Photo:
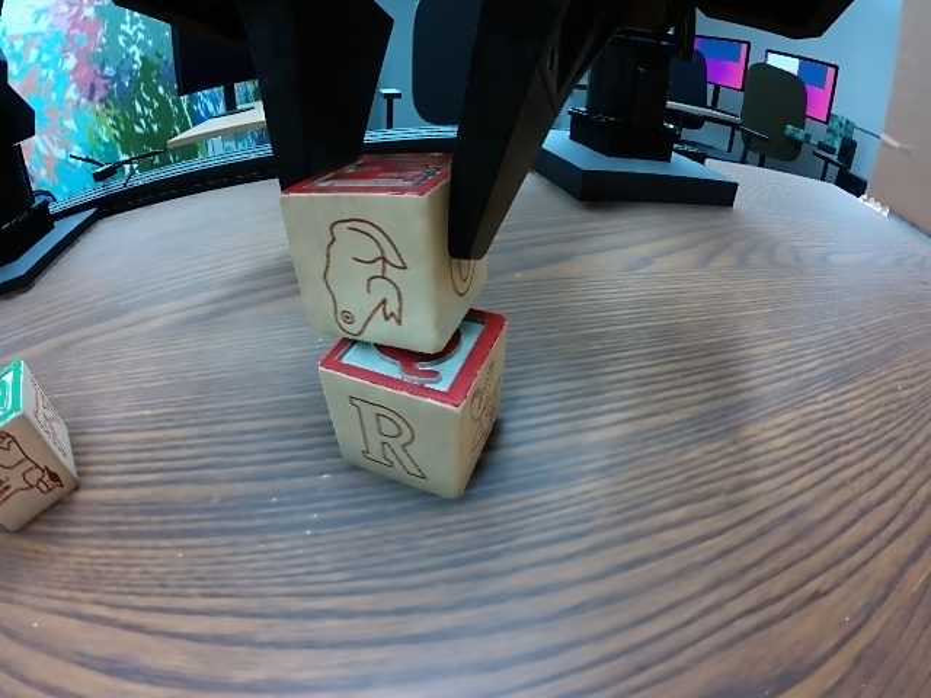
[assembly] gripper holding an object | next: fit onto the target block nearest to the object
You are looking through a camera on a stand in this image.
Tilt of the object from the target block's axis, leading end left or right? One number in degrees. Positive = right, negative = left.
+3

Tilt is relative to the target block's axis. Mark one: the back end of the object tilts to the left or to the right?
left

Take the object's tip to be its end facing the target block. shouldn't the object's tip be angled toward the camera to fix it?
no

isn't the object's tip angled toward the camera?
yes

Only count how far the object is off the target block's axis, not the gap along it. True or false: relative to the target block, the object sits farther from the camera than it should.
True

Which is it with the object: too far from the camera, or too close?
Too far from the camera, 11 mm.

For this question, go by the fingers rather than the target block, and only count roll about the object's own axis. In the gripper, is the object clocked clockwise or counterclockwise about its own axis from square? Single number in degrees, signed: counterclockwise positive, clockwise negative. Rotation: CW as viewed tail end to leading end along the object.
-1

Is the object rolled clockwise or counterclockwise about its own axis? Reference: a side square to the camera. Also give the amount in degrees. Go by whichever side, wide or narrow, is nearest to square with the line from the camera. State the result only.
Clockwise, 31°

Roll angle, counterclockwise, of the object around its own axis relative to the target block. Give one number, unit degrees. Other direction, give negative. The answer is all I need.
+1
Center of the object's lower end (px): (402, 304)
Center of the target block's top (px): (417, 338)
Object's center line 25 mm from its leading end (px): (388, 193)
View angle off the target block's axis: 53°
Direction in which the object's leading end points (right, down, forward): [0.04, 0.80, 0.60]
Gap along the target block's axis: 1 mm
